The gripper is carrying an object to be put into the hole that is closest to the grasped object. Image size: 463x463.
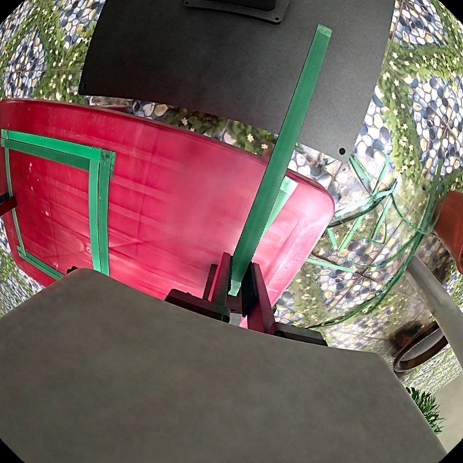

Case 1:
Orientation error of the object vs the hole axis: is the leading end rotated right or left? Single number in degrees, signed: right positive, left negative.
-13
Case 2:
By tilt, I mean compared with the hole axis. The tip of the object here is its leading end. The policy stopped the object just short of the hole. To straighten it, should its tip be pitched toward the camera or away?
Its tip should be pitched away from the camera.
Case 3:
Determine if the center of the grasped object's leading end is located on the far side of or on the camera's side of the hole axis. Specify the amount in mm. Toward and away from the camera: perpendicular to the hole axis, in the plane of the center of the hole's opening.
Camera's side, 3.6 mm
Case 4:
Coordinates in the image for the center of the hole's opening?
[227, 309]
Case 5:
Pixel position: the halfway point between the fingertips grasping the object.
[237, 268]
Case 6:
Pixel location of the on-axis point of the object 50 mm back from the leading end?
[249, 241]
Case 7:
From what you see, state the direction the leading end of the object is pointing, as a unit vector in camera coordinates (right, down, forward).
[-0.35, 0.92, 0.18]
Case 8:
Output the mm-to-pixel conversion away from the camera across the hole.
0.8
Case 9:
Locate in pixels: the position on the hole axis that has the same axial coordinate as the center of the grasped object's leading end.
[230, 291]
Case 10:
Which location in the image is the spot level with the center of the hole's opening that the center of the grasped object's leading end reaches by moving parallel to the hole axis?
[225, 312]
